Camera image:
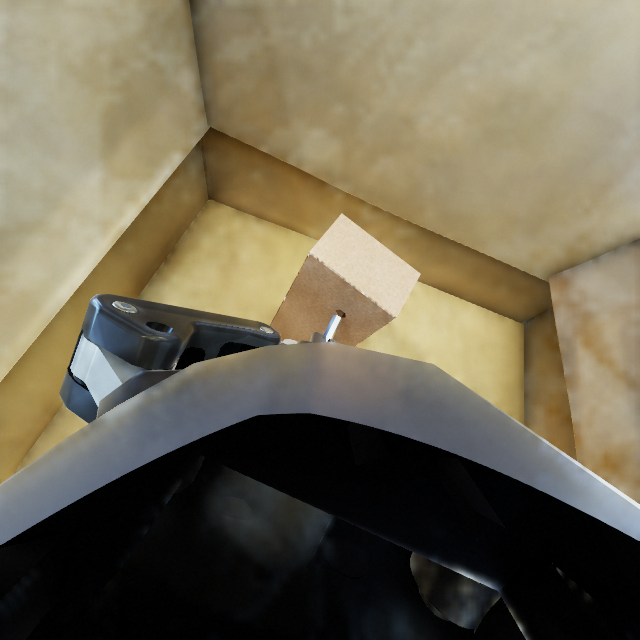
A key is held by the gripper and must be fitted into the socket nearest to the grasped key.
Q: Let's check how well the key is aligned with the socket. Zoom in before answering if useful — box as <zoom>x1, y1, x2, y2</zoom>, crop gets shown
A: <zoom>280, 270, 380, 370</zoom>
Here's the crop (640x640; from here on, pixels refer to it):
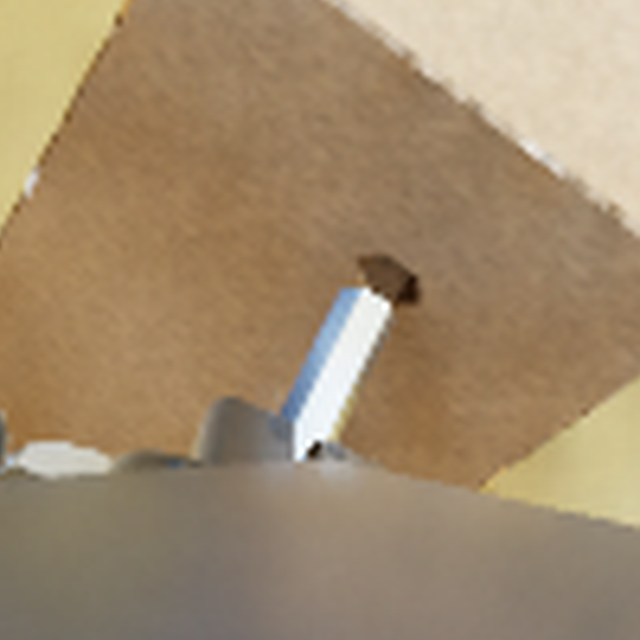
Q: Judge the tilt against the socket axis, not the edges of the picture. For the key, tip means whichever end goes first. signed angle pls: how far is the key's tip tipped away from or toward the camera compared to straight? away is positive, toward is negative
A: -8°
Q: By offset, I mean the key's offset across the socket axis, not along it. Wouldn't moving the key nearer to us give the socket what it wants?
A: No
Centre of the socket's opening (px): [388, 279]
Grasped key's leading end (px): [369, 301]
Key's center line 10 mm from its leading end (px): [320, 401]
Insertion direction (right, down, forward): [0.51, -0.72, 0.48]
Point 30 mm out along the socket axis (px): [209, 545]
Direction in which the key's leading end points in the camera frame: [0.43, -0.84, 0.35]
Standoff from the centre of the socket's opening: 4 mm
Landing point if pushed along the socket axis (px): [391, 269]
